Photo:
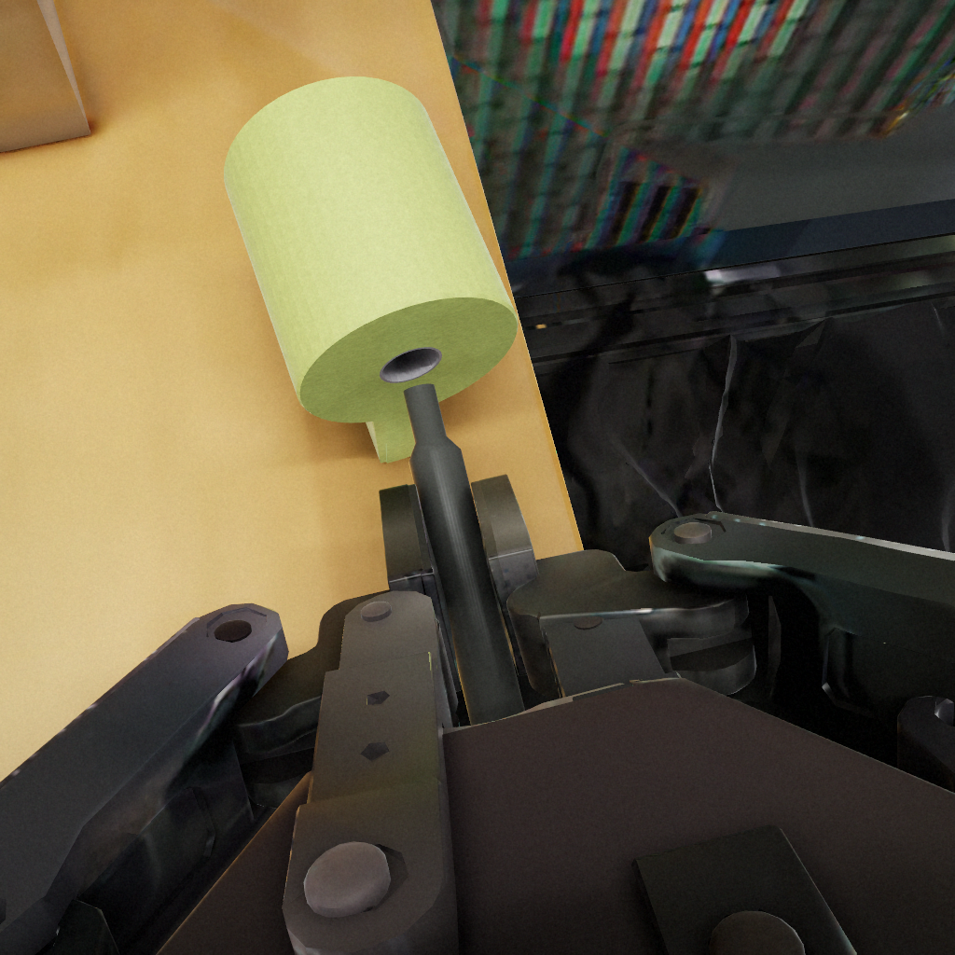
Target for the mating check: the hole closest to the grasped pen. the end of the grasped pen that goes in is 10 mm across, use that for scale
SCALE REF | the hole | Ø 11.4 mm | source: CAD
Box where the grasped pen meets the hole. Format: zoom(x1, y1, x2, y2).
zoom(270, 270, 560, 560)
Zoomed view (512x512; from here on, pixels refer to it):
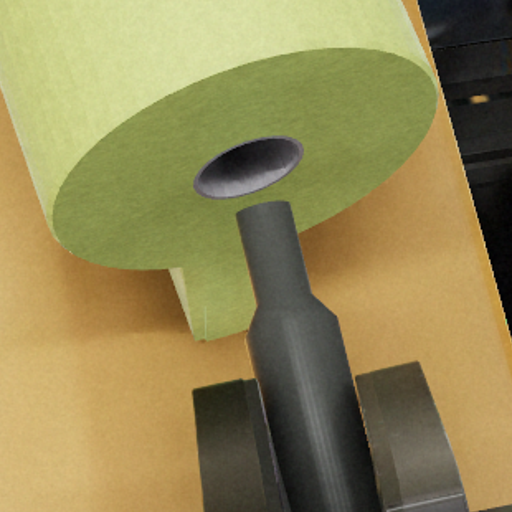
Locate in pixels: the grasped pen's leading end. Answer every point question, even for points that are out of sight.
(262, 209)
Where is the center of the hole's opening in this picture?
(248, 168)
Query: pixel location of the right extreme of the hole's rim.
(299, 148)
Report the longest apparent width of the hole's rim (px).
107 px
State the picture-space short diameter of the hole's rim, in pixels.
47 px
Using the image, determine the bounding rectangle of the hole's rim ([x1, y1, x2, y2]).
[197, 138, 299, 196]
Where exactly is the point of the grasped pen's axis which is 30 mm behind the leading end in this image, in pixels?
(328, 486)
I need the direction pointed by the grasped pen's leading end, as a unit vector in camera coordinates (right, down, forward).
[-0.24, -0.96, 0.12]
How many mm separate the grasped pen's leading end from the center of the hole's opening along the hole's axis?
5 mm
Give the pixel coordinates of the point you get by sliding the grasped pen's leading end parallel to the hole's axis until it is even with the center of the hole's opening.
(245, 166)
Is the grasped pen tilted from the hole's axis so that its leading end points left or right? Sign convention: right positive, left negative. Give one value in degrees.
8
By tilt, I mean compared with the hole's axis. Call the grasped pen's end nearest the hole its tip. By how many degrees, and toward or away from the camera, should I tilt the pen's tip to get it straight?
11 degrees, away from the camera.
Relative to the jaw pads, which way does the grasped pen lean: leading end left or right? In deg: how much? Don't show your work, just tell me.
0°
